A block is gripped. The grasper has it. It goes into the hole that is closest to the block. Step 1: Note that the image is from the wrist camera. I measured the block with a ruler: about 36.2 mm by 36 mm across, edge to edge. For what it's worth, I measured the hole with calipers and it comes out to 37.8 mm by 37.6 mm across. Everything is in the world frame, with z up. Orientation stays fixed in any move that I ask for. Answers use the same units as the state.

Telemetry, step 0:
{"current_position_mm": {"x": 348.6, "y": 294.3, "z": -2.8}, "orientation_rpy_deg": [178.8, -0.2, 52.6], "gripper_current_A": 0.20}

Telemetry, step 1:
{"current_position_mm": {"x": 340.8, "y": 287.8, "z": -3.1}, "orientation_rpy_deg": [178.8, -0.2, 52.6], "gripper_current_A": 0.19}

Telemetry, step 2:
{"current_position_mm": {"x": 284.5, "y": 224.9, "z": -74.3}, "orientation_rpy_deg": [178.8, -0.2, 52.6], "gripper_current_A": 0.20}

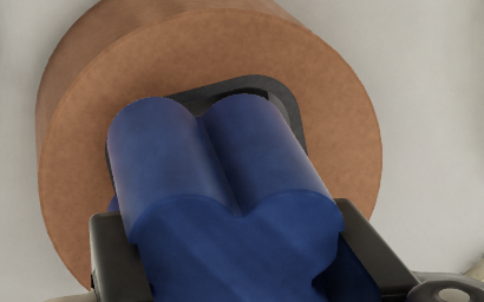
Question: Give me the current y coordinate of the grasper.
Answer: 224.9

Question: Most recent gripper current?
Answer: 0.20 A

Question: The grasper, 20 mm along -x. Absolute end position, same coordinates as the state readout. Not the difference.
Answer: {"x": 264.5, "y": 224.9, "z": -74.3}

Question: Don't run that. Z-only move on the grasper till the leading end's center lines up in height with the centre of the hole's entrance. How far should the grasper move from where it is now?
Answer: {"x": 0.0, "y": 0.0, "z": -10.6}
